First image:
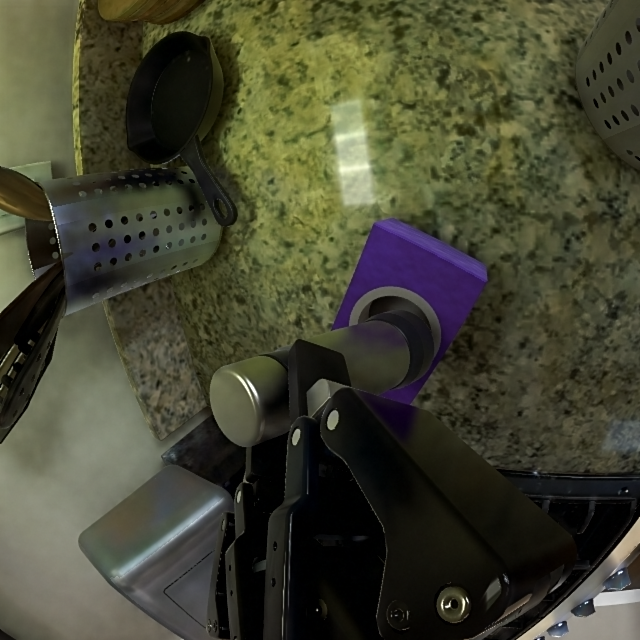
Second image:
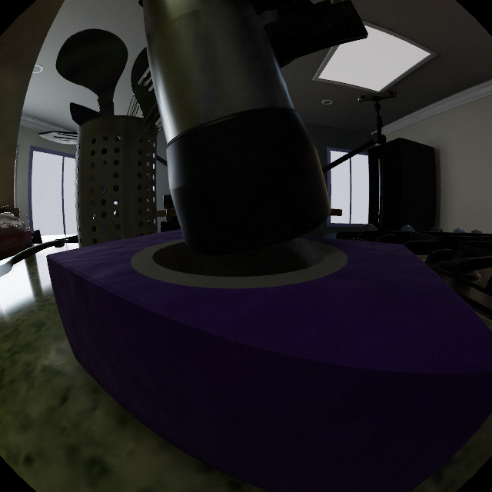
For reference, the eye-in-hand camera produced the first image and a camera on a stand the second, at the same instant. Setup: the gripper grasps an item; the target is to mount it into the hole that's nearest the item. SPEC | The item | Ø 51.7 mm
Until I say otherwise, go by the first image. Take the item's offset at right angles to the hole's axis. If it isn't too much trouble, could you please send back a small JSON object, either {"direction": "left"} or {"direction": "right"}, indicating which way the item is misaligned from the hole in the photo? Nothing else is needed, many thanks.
{"direction": "right"}

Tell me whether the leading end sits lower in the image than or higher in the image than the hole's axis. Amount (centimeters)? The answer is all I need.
0.6 cm lower

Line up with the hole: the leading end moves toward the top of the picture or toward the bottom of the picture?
up

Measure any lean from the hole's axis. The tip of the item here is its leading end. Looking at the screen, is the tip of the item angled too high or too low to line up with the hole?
Too low

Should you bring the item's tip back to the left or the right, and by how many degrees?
The left, 12°

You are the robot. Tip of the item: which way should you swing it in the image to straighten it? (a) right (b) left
b
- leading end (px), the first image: [400, 346]
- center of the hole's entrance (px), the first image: [393, 333]
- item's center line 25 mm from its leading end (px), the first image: [384, 353]
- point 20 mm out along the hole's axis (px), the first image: [385, 344]
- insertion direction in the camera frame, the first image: [0.45, -0.35, 0.82]
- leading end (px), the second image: [257, 223]
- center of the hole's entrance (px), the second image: [238, 249]
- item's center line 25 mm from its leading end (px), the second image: [238, 154]
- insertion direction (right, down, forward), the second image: [0.01, 0.98, 0.19]
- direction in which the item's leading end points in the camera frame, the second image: [0.26, 0.90, 0.35]
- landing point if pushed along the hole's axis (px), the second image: [257, 245]
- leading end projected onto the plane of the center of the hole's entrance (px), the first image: [402, 342]

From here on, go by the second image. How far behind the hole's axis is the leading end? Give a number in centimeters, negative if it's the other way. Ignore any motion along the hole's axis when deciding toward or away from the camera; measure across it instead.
+0.7

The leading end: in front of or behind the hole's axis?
behind
